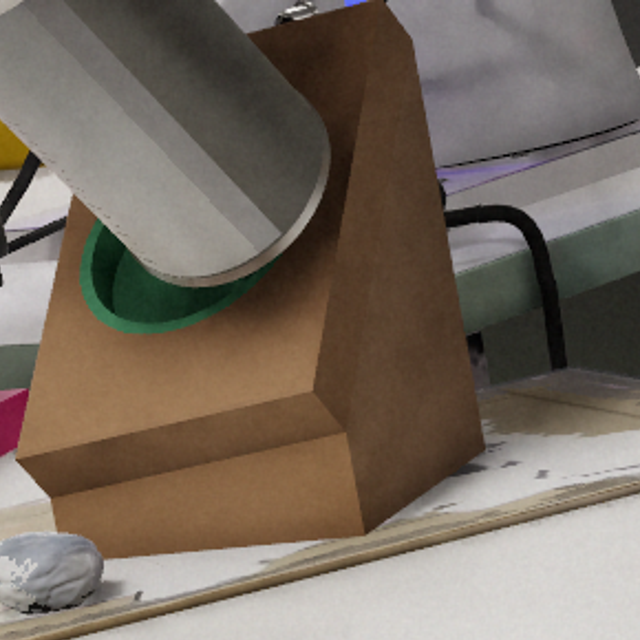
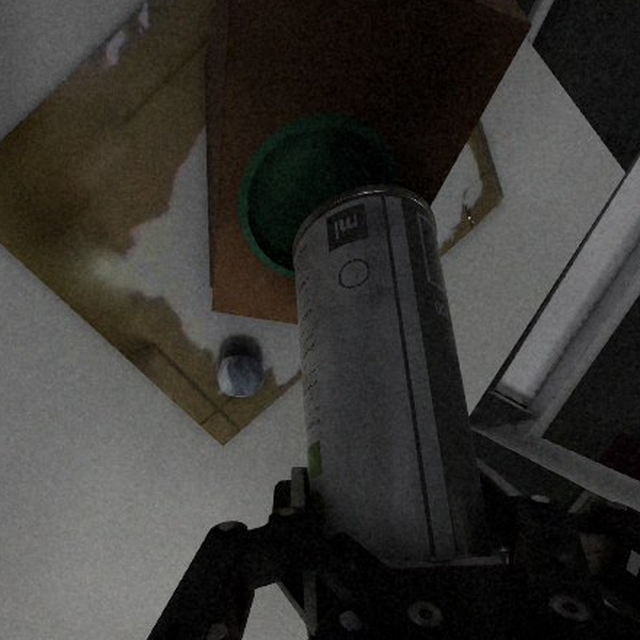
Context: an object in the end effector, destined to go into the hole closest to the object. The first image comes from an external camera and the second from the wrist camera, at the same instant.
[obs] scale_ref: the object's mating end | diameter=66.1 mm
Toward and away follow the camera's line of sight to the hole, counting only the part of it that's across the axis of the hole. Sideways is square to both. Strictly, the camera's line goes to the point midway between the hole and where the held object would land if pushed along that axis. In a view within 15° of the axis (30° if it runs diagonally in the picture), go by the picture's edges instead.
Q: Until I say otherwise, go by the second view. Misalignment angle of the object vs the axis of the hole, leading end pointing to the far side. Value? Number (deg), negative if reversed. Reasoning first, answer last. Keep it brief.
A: Leading end at (362, 251)
50 mm back along its center line: (373, 346)
If it were straight, that would be at (375, 333)
The difference has a component of 13.8 px to the far side
At about 1.57 px/mm, that's 13.8 / 1.57 = 8.8 mm
Its tail end leans asin(8.8 / 50) = 10° that way, so its leading end points to the near side
=> -10
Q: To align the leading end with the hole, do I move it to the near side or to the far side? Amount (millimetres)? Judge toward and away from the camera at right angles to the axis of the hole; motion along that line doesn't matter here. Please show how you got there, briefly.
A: The second view: leading end at (362, 251), hole at (318, 213)
The first view: leading end at (225, 183), hole at (192, 228)
Let g be the gap along the axis, d the offset away from the second view's camera, and s the offset to the right in the second view
s ≈ 17.4 mm
In the second view it looks 18.0 mm out along the axis: 0.54 g + 0.84 d - 0.06 s = 18.0
In the first view it looks 4.0 mm out along the axis: 0.78 g - 0.62 d - 0.1 s = 4.0
Solving: g = 16.8 mm, d = 11.9 mm
=> near side, 11.9 mm
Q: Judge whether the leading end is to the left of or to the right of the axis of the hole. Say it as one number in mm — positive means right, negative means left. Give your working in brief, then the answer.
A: Leading end at (362, 251), hole at (318, 213)
Gap along the axis ≈ 16.7 mm
Pushed straight in, it lands at (358, 227)
Its miss has a component of 37.0 px right
Scale that way ≈ 2.13 px/mm
Offset = 37.0 / 2.13 = 17.4 mm
=> 17.4
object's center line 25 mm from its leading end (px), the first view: (184, 140)
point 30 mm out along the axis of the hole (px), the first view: (140, 164)
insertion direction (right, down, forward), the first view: [0.50, 0.57, 0.66]
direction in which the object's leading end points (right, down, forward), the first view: [0.47, 0.43, 0.77]
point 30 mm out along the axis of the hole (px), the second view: (323, 257)
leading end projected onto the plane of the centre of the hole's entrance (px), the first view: (254, 219)
